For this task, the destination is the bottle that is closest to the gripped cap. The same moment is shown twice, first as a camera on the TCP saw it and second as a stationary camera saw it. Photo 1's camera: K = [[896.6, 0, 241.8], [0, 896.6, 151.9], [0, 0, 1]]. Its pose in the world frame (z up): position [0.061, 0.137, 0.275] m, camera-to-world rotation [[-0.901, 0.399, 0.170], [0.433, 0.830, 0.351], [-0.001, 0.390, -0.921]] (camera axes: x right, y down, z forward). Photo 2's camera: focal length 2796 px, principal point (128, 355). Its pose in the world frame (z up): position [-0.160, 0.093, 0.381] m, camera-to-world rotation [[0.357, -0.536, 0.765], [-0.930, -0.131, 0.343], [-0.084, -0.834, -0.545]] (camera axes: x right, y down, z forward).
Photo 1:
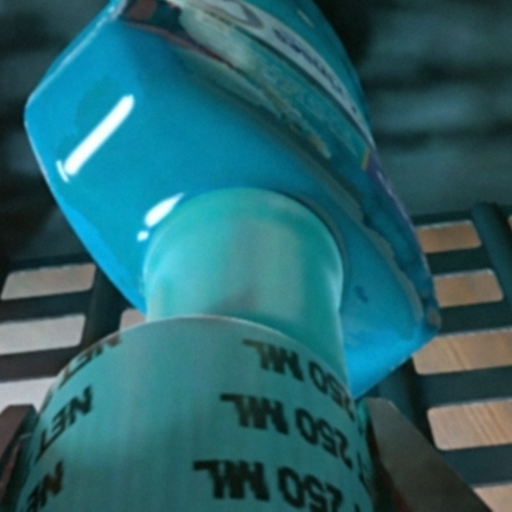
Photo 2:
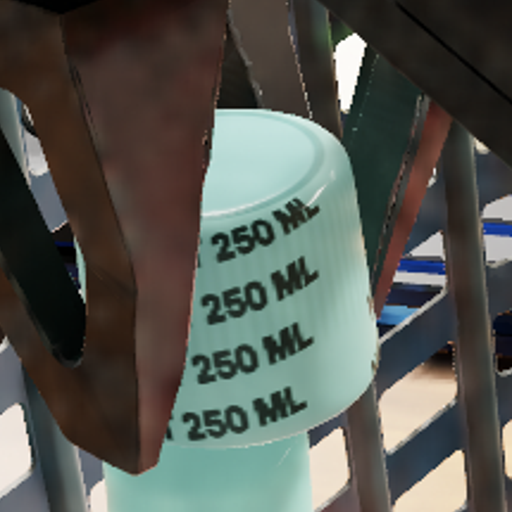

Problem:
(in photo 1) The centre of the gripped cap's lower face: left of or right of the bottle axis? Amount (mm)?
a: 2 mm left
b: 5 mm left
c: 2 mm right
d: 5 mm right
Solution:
b
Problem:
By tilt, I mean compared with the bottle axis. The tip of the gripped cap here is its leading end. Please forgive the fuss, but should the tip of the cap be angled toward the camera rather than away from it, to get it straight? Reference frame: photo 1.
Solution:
No
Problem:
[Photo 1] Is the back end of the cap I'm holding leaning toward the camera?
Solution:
No.
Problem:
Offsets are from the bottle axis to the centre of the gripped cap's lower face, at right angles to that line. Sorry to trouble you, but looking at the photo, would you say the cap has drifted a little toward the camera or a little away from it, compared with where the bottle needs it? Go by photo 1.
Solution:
toward
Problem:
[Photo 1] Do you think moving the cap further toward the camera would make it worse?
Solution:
Yes
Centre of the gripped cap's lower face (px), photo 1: (199, 437)
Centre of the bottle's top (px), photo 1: (242, 415)
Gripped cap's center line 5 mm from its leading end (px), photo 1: (198, 474)
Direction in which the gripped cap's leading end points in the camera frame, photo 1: [-0.02, -0.45, 0.89]
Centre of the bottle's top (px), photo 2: (203, 428)
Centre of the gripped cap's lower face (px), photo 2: (238, 377)
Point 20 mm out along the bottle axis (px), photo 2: (191, 284)
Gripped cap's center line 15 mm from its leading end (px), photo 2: (222, 267)
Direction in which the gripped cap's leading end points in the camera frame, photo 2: [0.14, 0.85, 0.51]
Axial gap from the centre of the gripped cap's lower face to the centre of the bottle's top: 6 mm
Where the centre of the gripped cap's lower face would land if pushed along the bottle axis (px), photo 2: (241, 417)
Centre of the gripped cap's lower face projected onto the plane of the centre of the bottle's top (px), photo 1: (201, 402)
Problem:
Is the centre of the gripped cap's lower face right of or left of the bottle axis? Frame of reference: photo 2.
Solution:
Right
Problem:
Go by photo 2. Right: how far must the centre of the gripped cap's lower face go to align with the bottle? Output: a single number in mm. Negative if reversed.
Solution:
-4
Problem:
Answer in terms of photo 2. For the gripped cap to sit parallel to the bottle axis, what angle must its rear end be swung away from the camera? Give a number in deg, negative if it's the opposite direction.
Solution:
-2
